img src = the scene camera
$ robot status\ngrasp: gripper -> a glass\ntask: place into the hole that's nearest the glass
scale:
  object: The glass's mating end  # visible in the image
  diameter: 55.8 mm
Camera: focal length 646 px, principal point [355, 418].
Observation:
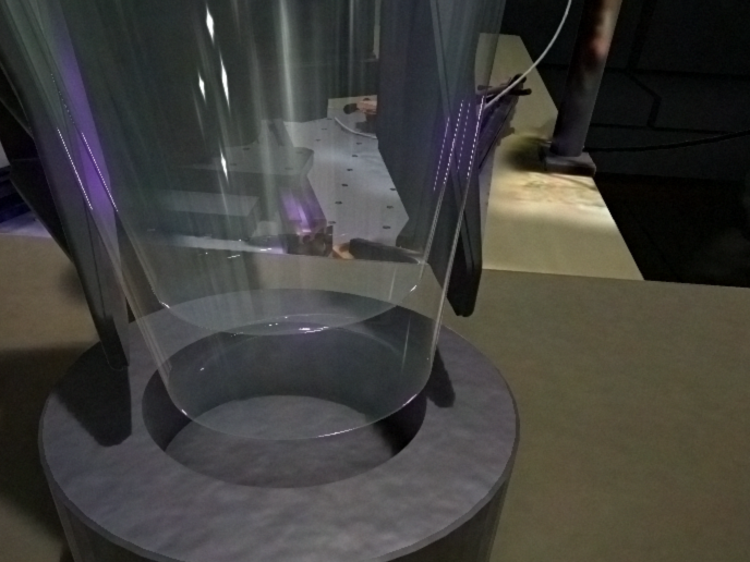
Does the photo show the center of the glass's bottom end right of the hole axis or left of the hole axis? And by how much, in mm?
2.9 mm right
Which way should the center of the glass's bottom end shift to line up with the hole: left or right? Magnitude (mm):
2.9 mm left
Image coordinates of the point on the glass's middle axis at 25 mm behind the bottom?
[288, 243]
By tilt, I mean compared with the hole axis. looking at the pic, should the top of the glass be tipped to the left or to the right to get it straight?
right
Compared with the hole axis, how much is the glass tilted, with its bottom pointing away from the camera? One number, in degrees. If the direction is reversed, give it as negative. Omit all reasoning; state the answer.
-6.4
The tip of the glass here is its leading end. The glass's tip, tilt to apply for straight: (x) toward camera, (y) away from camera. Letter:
y
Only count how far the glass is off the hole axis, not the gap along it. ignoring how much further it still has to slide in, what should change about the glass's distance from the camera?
make it farther
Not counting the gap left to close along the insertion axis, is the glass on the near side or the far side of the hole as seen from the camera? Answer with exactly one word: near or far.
near
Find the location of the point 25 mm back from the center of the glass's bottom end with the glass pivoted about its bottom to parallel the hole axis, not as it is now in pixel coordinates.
[299, 248]
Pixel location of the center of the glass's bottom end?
[301, 372]
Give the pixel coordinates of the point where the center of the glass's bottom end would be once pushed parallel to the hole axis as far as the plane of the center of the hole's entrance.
[301, 402]
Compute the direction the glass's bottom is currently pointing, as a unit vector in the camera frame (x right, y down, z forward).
[0.05, 0.85, 0.52]
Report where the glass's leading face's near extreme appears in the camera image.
[302, 443]
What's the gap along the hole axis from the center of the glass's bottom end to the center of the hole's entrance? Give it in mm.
7.1 mm
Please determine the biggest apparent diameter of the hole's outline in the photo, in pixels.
284
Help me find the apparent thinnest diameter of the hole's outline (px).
166
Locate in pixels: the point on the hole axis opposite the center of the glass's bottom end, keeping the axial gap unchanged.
[286, 361]
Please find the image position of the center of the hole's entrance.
[287, 390]
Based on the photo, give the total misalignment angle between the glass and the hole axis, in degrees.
7.9
